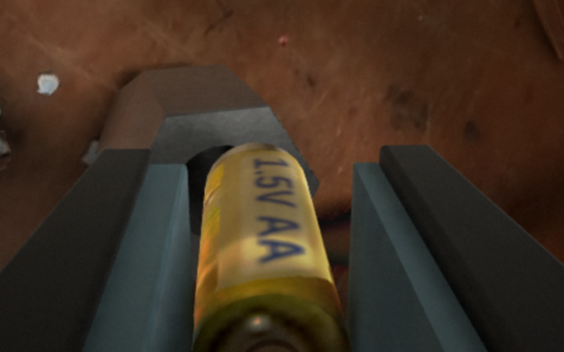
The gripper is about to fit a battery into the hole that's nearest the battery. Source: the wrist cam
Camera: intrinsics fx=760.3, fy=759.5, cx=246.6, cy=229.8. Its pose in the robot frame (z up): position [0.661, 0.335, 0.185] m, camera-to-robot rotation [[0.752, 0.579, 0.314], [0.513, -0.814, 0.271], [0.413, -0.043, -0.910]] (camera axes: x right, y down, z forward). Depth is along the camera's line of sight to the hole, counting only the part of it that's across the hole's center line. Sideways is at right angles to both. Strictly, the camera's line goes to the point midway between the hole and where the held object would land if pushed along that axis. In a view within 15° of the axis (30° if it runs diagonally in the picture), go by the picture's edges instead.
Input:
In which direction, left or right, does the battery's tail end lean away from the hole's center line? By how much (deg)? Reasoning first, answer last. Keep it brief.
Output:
Leading end at [256, 189]
30 mm back along its center line: [265, 288]
If it were straight, that would be at [319, 280]
The difference has a component of 50.4 px left
At about 9.6 px/mm, that's 50.4 / 9.6 = 5.2 mm
Its tail end leans asin(5.2 / 30) = 10° that way, so its leading end points right
Answer: 10 degrees left
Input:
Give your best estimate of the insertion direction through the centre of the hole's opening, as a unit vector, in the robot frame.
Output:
[-0.08, 0.44, -0.90]
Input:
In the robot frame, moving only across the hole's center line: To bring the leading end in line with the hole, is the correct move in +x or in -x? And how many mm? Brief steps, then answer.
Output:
Move right ≈ -4.8 mm, along [0.33, 0.86, 0.39]
Move away from the camera ≈ 9.6 mm, along [0.94, -0.26, -0.21]
x: -4.8 × 0.33 + 9.6 × 0.94 = 7.4 mm
Answer: 7.4 mm +x
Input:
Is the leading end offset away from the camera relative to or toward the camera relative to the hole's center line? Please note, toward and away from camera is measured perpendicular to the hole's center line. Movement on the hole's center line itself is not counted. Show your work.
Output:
Leading end at [256, 189], hole at [224, 196]
Gap along the axis ≈ 28.2 mm
Pushed straight in, it lands at [220, 138]
Its miss has a component of 51.1 px toward the camera
Scale that way ≈ 5.34 px/mm
Offset = 51.1 / 5.34 = 9.6 mm
Answer: Toward
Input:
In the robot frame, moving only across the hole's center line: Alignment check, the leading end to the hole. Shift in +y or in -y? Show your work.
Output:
Move right ≈ -4.8 mm, along [0.33, 0.86, 0.39]
Move away from the camera ≈ 9.6 mm, along [0.94, -0.26, -0.21]
y: -4.8 × 0.86 + 9.6 × -0.26 = -6.6 mm
Answer: -y
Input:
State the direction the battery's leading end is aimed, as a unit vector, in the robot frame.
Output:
[0.05, 0.56, -0.83]
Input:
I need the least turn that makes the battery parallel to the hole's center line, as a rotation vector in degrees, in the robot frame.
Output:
[-8, 6, 4]
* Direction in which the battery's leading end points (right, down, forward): [-0.02, -0.39, 0.92]
